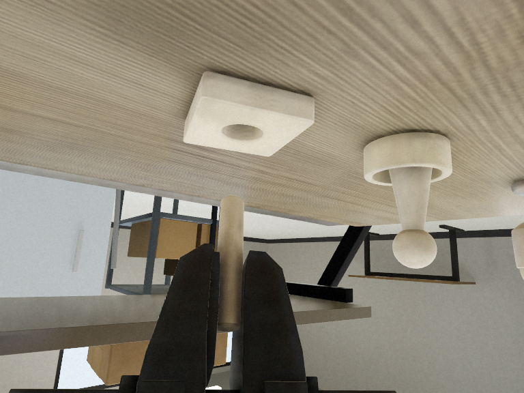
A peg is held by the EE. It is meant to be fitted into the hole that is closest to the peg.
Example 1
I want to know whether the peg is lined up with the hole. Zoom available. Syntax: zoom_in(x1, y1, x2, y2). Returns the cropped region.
zoom_in(90, 40, 360, 310)
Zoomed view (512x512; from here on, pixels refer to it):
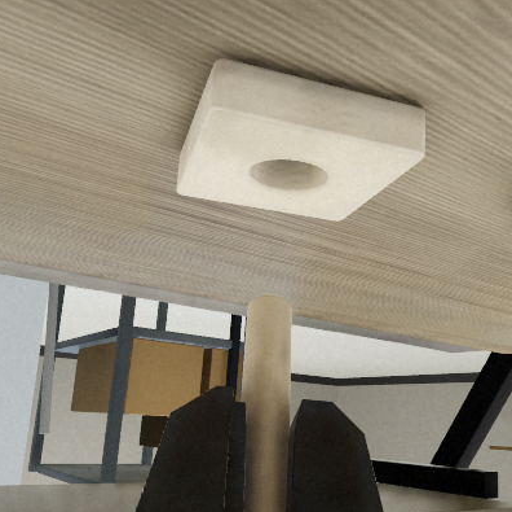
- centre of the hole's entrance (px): [288, 178]
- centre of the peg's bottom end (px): [270, 306]
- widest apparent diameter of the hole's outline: 80 px
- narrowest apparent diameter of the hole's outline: 32 px
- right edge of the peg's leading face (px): [291, 307]
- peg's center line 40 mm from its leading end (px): [260, 504]
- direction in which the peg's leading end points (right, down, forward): [-0.02, -0.80, 0.60]
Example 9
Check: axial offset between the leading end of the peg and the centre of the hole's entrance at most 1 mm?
no
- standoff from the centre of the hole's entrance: 30 mm
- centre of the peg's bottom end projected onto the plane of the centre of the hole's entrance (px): [279, 169]
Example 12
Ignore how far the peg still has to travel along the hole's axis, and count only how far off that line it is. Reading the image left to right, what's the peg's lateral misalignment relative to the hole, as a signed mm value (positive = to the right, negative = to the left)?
-2 mm
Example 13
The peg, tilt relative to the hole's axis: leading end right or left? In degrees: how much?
left, 1°
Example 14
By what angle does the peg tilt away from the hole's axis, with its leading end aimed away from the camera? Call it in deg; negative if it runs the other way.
+25
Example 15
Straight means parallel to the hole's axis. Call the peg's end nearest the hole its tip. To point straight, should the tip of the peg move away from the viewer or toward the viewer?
toward
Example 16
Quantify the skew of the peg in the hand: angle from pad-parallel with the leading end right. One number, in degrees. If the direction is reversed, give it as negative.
0
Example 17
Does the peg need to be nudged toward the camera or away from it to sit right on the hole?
Away from it
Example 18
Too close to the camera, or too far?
Too close.
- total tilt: 25°
